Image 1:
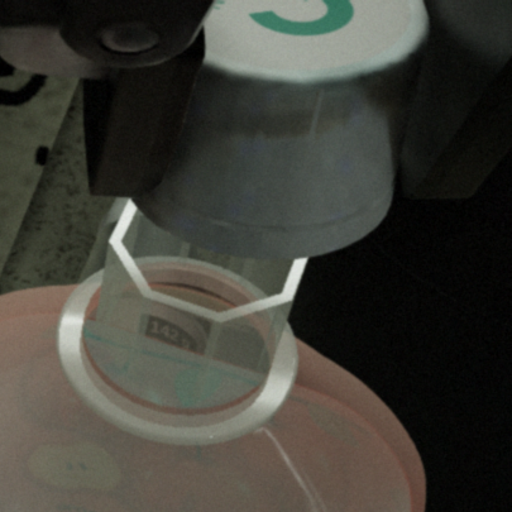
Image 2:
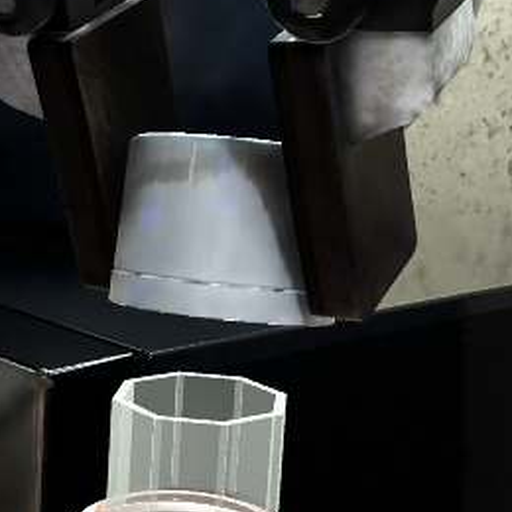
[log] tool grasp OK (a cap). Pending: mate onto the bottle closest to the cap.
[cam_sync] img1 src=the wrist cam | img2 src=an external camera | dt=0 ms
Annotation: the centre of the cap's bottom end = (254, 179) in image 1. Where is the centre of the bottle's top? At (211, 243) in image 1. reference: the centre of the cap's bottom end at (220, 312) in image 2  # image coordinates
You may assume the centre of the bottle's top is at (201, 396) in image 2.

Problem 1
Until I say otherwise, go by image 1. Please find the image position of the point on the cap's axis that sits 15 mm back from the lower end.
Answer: (273, 69)
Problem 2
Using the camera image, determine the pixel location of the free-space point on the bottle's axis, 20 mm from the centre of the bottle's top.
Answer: (241, 126)
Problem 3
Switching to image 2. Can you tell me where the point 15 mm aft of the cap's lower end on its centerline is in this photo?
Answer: (232, 203)
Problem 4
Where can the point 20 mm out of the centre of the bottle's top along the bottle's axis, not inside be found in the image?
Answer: (210, 256)
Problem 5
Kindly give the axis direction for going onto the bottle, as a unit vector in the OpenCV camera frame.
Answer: [-0.06, 0.99, 0.13]
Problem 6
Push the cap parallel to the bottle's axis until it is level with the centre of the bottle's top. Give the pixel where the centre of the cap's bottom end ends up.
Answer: (215, 402)
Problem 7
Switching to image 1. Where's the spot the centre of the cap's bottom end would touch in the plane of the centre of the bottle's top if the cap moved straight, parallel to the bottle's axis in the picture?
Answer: (234, 251)
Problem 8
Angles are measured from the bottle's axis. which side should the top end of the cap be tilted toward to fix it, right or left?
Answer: right
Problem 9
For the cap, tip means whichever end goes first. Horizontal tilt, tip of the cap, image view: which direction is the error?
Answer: Right
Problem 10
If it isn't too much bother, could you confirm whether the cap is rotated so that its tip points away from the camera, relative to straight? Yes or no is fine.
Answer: No
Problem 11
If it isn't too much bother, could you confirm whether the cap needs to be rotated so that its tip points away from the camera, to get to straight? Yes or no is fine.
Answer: Yes
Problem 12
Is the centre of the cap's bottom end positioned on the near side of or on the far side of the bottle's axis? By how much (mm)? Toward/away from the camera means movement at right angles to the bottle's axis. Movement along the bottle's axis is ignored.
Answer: 0.3 mm to the near side
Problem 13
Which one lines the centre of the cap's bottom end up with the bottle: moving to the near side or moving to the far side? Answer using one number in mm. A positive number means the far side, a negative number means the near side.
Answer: +0.3
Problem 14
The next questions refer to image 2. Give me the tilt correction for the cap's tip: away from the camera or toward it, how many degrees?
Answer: Away from the camera, 9.0°
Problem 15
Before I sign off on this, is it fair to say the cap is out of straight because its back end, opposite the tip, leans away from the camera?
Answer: Yes
